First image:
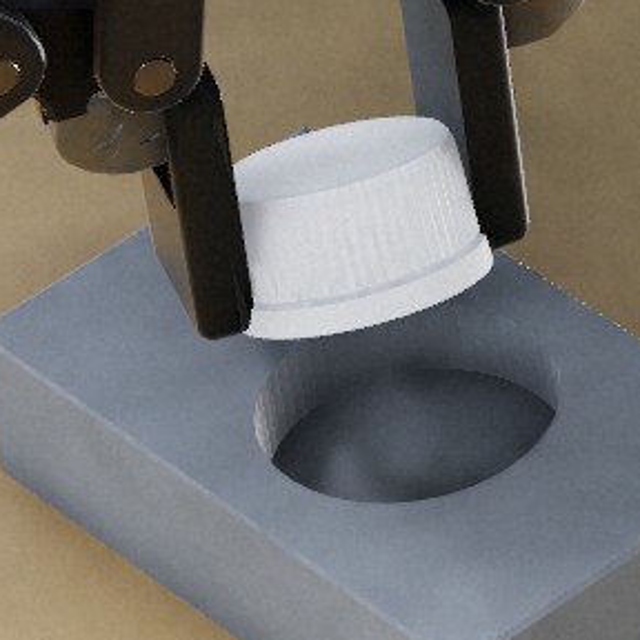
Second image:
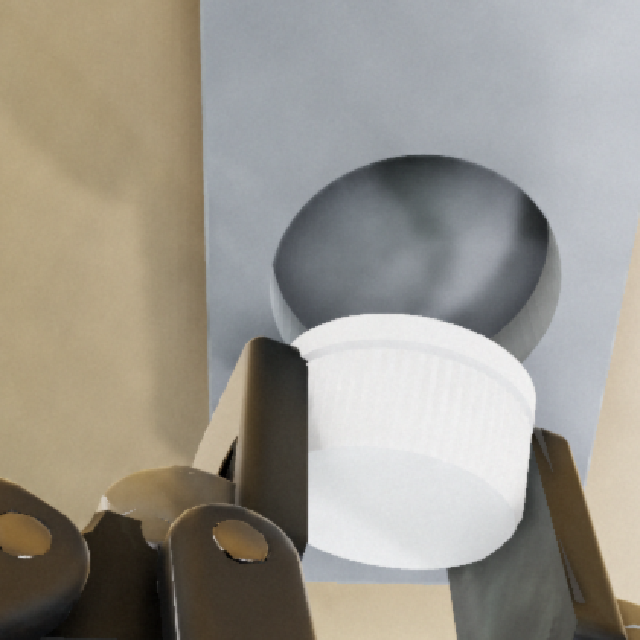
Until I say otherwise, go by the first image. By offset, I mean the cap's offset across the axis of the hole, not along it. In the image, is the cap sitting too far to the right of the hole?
No
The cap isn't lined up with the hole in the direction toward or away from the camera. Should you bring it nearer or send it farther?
Nearer
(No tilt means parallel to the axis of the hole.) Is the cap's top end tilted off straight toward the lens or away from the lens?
Away from the lens, 24 degrees.
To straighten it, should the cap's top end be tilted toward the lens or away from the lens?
Toward the lens, 24 degrees.
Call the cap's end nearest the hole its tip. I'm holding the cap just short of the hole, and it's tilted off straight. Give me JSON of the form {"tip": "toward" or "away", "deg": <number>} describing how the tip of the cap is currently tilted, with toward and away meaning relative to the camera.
{"tip": "toward", "deg": 24}
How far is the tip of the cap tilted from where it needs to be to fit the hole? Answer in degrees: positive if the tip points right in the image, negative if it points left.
+5°
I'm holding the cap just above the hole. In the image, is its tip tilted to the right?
Yes
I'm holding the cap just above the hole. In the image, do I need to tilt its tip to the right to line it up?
No
